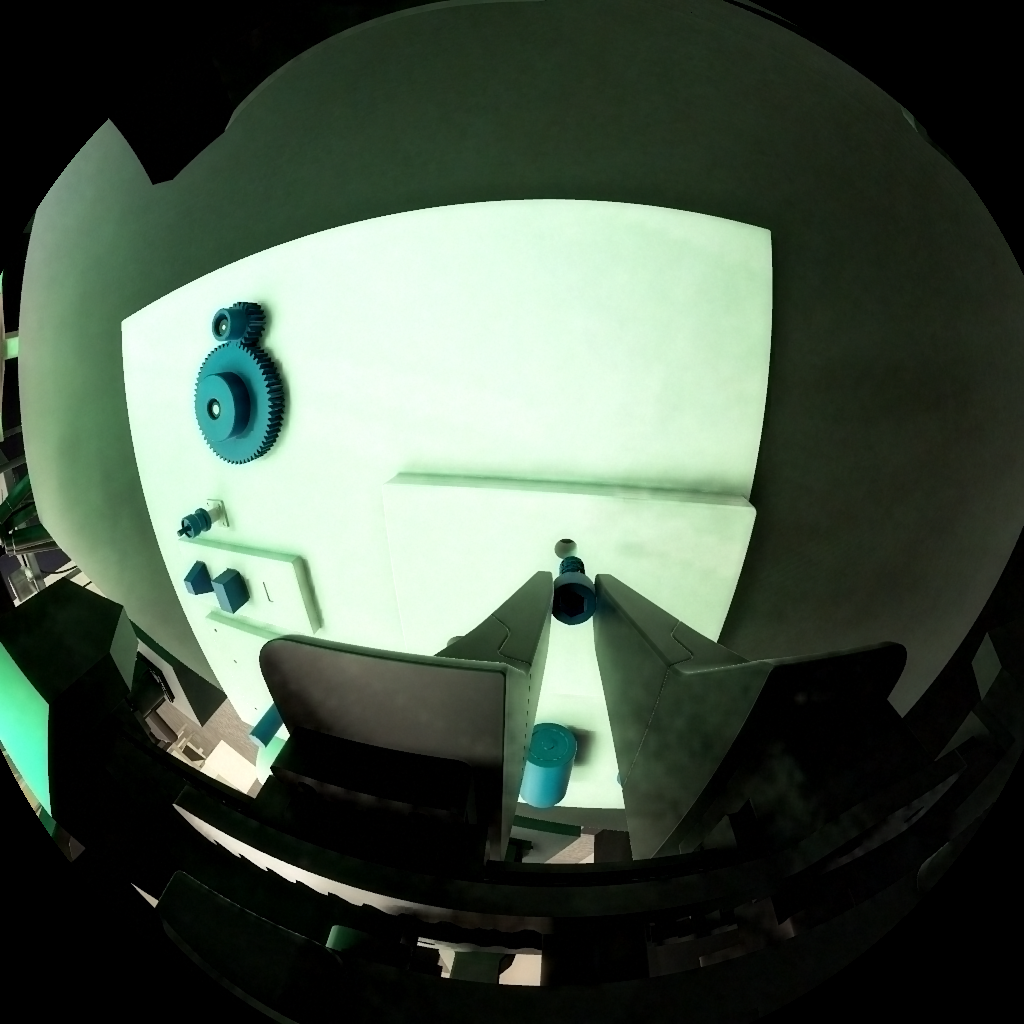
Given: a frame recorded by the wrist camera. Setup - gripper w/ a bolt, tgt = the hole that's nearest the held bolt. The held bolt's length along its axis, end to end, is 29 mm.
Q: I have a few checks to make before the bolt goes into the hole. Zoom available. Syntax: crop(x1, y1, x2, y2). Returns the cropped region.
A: crop(490, 480, 650, 640)
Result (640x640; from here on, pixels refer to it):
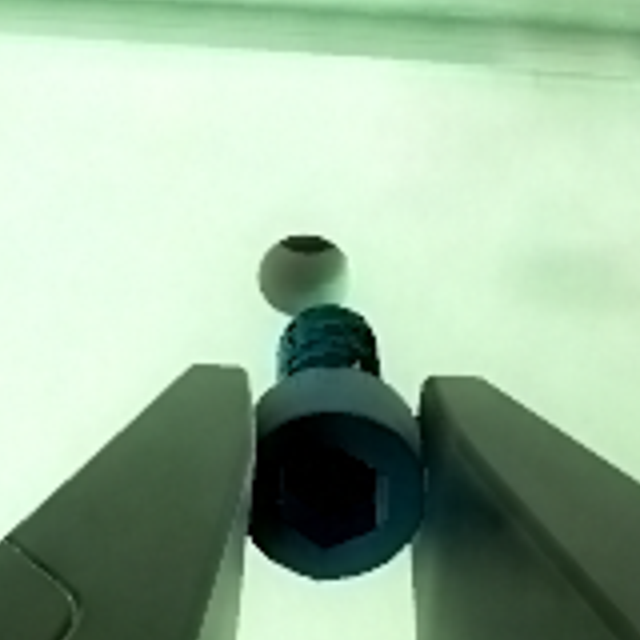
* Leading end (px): [327, 348]
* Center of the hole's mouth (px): [305, 277]
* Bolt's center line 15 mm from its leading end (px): [327, 422]
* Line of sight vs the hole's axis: 27.6°
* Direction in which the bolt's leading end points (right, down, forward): [0.14, -0.23, 0.96]
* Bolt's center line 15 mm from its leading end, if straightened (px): [324, 448]
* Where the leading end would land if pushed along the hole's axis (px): [330, 236]

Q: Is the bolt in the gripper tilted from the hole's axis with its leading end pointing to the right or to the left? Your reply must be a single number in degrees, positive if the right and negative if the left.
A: -0.5

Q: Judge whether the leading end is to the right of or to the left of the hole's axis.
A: Right

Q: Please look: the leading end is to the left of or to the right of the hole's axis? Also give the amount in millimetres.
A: 2 mm right

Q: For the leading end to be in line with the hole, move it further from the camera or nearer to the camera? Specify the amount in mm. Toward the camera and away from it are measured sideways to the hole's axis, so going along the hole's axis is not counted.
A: 5 mm further

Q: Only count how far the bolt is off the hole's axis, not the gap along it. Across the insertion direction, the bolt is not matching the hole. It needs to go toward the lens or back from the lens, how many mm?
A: Back from the lens, 5 mm.

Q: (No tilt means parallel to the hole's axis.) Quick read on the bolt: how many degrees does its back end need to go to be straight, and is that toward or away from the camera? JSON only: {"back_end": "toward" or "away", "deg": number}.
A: {"back_end": "away", "deg": 8.7}

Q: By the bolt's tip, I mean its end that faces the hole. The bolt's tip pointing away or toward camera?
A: away
